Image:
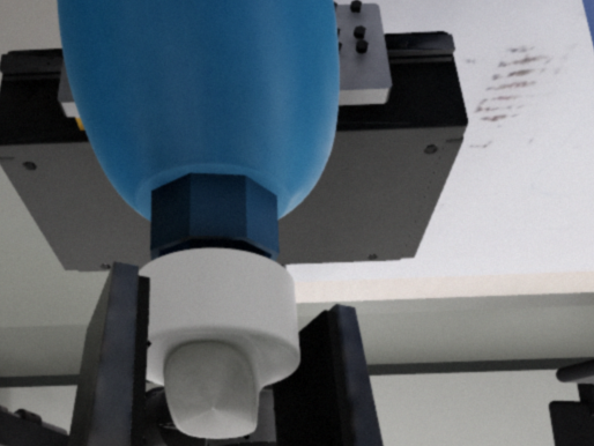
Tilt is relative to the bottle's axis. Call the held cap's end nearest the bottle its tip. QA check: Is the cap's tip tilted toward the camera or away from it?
The tip is tilted 8° away from the camera.
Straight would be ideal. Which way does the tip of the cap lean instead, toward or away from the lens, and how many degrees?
Away from the lens, 8°
